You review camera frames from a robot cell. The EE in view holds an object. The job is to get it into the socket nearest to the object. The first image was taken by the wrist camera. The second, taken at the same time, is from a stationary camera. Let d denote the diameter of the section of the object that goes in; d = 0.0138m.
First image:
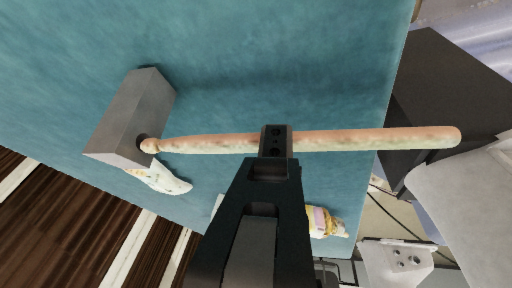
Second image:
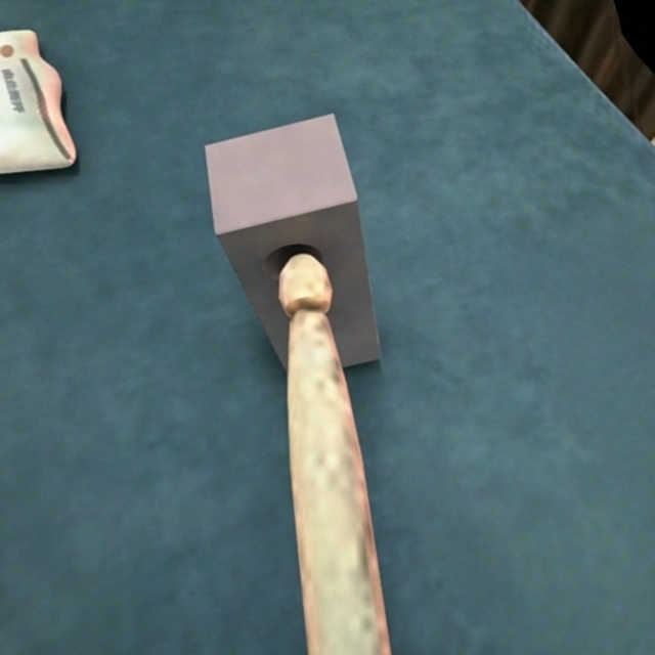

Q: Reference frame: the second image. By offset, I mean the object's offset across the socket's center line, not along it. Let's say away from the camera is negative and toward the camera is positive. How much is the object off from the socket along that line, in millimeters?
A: +5.2 mm
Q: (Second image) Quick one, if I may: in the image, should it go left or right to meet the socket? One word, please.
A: left
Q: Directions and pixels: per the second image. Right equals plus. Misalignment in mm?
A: 2.5 mm
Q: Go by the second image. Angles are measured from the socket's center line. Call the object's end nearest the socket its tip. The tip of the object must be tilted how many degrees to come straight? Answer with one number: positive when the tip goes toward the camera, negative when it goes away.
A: -3°
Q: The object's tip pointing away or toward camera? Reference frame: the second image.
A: toward
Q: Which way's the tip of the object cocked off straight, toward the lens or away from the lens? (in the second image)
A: Toward
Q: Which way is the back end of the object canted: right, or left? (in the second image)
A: It's canted left.
